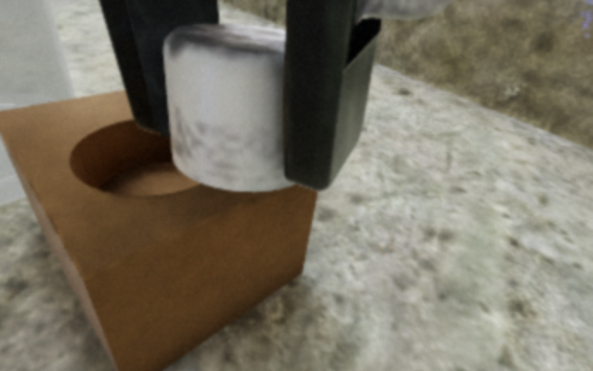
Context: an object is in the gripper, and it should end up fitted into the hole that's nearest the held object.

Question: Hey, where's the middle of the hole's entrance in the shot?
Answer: (155, 149)
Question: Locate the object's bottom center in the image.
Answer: (247, 153)
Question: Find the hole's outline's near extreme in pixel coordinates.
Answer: (149, 195)
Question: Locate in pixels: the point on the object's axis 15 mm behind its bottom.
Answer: (250, 78)
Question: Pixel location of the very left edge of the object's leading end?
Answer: (172, 154)
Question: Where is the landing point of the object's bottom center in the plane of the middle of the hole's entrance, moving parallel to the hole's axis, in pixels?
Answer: (246, 168)
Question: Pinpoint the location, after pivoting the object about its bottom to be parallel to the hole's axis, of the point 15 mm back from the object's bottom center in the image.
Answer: (249, 80)
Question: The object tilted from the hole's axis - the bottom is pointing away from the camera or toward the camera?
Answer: toward
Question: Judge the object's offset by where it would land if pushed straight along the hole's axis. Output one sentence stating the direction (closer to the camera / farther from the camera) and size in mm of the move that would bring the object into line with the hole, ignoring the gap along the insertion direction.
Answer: Move it 8.3 mm farther from the camera.
